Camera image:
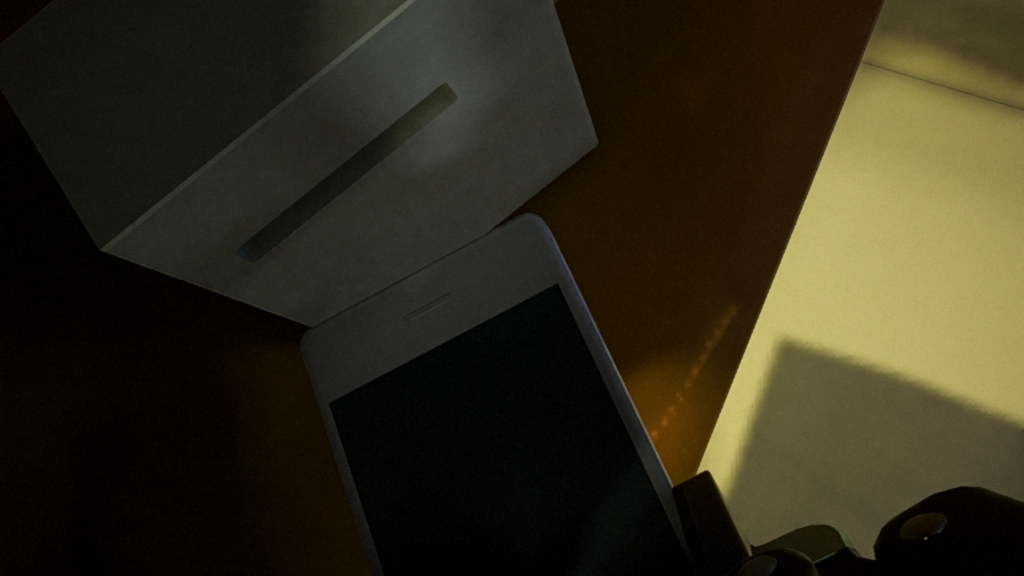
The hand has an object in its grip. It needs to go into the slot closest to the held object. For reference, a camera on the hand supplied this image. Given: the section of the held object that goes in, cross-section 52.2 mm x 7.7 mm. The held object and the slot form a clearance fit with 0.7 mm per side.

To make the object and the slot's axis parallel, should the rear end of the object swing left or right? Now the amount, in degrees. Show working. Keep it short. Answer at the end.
Leading end at (420, 275)
50 mm back along its center line: (519, 522)
If it were straight, that would be at (580, 492)
The difference has a component of 65.1 px left
At about 5.87 px/mm, that's 65.1 / 5.87 = 11.1 mm
Its rear end leans asin(11.1 / 50) = 13° that way, so its leading end points right
=> 13 degrees right
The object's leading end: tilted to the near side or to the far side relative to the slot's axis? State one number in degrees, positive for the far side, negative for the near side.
8
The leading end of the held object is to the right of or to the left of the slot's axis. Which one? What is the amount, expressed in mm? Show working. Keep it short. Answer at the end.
Leading end at (420, 275), slot at (347, 174)
Gap along the axis ≈ 26.3 mm
Pushed straight in, it lands at (347, 175)
Its miss has a component of 0.7 px left
Scale that way ≈ 5.06 px/mm
Offset = 0.7 / 5.06 = 0.1 mm
=> 0.1 mm left
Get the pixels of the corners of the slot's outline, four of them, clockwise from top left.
(231, 253), (446, 80), (458, 98), (253, 263)
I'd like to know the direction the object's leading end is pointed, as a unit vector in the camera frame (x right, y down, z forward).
[-0.37, -0.83, 0.42]
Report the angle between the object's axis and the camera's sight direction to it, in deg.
63
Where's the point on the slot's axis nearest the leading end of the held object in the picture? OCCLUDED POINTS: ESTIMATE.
(421, 275)
